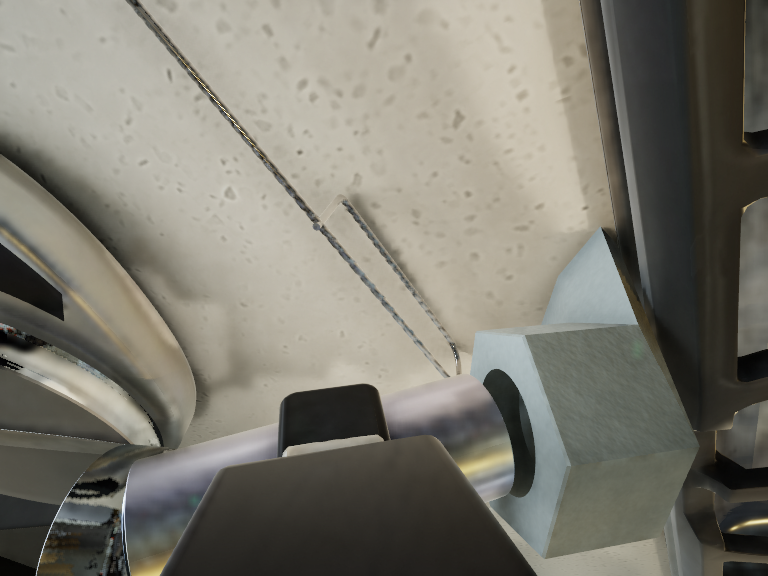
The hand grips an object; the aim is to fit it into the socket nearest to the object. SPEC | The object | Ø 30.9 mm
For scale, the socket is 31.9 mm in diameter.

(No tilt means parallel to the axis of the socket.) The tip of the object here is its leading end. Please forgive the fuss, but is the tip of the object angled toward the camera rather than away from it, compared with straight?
No
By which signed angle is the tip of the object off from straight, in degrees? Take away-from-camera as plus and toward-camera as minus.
+4°
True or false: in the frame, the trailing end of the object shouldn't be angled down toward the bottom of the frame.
True
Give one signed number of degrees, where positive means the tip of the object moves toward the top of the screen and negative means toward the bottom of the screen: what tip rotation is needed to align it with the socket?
-8
